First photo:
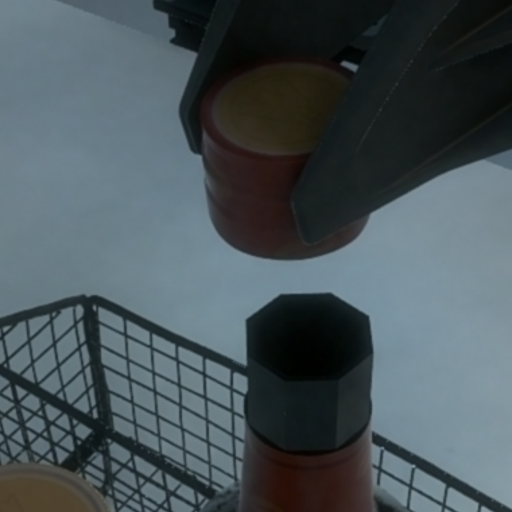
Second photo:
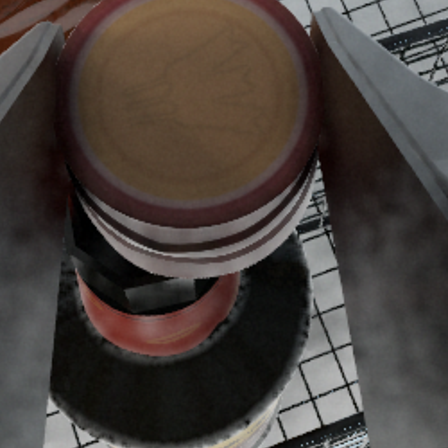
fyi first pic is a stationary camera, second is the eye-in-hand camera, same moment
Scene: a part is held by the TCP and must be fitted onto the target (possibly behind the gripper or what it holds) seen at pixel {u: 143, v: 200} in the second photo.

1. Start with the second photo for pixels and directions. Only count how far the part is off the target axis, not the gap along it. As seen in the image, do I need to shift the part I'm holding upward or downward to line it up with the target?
upward

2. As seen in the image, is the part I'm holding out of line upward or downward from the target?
downward

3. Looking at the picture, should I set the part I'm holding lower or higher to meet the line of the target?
higher

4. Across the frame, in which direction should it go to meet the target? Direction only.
left

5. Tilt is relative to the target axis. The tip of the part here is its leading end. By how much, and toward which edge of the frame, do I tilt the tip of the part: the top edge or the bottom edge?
2° toward the top edge

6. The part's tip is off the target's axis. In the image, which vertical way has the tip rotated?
Down
